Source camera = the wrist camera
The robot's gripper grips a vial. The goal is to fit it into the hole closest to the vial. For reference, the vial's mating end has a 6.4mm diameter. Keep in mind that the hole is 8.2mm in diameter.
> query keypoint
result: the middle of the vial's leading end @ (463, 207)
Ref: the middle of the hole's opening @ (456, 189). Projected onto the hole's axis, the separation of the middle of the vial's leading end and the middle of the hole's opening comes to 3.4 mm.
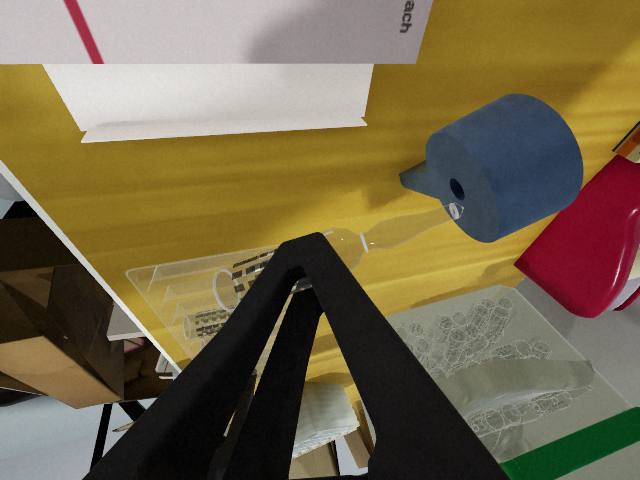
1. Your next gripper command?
Swing the vial's tail end 7° down in the image and 3° toward the camera, pivoting on its leading end. Move the vial 6 mm up in the image and 7 mm away from the camera. Then slide it straight in.
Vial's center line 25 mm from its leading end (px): (384, 235)
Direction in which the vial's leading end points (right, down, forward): [0.93, -0.33, -0.18]
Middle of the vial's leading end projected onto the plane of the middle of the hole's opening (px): (474, 202)
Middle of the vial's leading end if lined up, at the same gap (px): (447, 194)
